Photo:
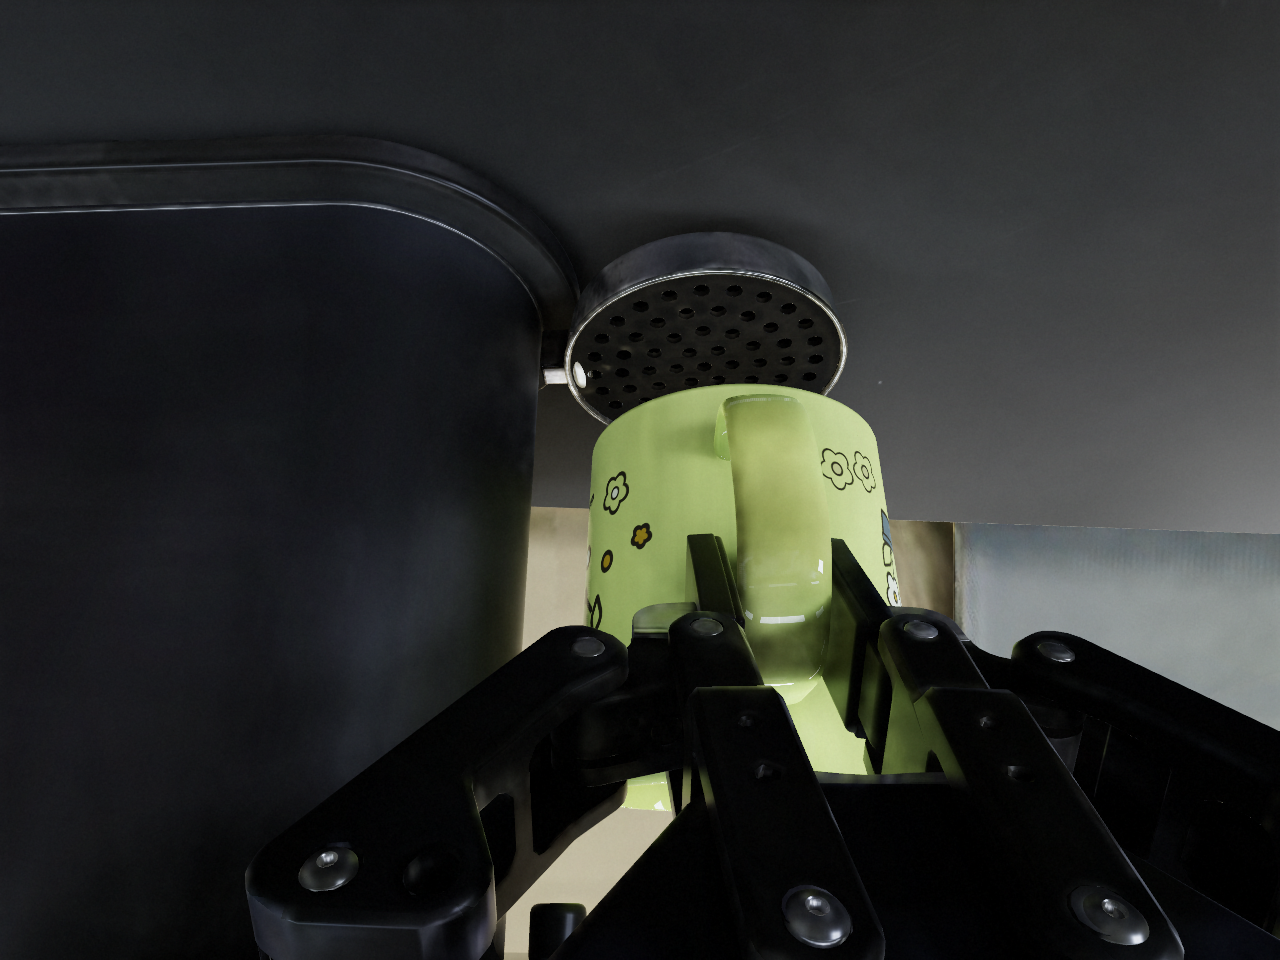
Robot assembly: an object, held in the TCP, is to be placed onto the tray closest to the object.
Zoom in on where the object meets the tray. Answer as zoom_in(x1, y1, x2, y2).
zoom_in(410, 150, 1030, 770)
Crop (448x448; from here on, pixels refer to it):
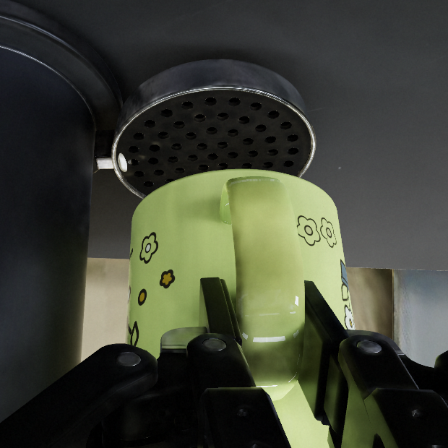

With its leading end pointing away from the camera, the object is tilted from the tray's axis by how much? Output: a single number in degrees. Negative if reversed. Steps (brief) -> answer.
Leading end at x=232, y=222
30 mm back along its center line: x=235, y=290
If it were straight, that would be at x=237, y=289
The difference has a component of 0.9 px away from the camera
At about 1.01 px/mm, that's 0.9 / 1.01 = 0.9 mm
Its back end leans asin(0.9 / 30) = 2° that way, so its leading end points toward the camera
Answer: -2

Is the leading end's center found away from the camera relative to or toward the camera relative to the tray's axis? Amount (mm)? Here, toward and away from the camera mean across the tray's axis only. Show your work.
Leading end at x=232, y=222, tray at x=204, y=159
Gap along the axis ≈ 33.3 mm
Pushed straight on, it lands at x=227, y=157
Its miss has a component of 0.7 px toward the camera
Scale that way ≈ 1.34 px/mm
Offset = 0.7 / 1.34 = 0.5 mm
Answer: 0.5 mm toward

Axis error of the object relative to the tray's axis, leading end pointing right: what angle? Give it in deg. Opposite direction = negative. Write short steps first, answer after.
Leading end at x=232, y=222
30 mm back along its center line: x=235, y=290
If it were straight, that would be at x=237, y=289
The difference has a component of 2.0 px left
At about 2.58 px/mm, that's 2.0 / 2.58 = 0.8 mm
Its back end leans asin(0.8 / 30) = 2° that way, so its leading end points right
Answer: 2
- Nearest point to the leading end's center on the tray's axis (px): x=207, y=224
